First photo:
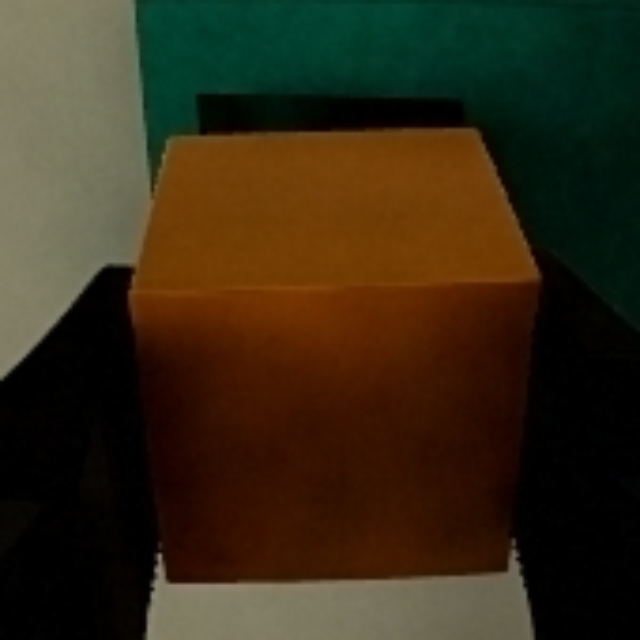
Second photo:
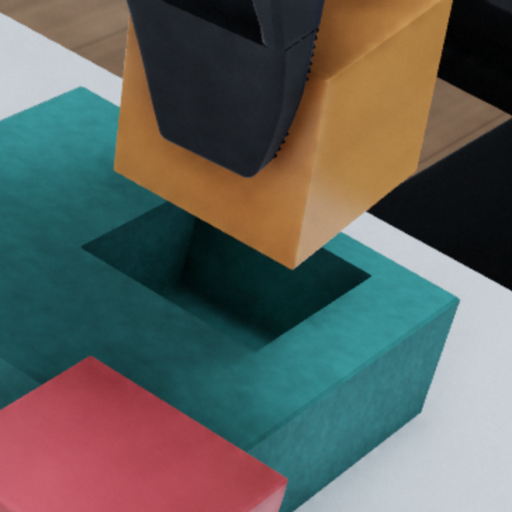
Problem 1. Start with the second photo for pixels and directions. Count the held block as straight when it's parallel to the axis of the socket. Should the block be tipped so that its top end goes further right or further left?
right
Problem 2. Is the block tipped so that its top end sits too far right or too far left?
left
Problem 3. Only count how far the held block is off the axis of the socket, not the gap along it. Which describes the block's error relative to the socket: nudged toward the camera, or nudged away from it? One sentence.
It's nudged toward the camera.
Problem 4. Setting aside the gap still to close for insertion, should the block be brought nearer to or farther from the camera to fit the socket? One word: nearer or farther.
farther
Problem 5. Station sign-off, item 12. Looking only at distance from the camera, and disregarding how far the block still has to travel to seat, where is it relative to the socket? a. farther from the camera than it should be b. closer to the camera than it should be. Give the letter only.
b
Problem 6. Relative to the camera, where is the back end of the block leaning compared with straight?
Toward the camera
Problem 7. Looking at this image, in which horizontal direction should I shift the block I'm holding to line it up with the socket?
To the left.
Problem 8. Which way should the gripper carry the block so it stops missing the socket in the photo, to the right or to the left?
It should carry it to the left.
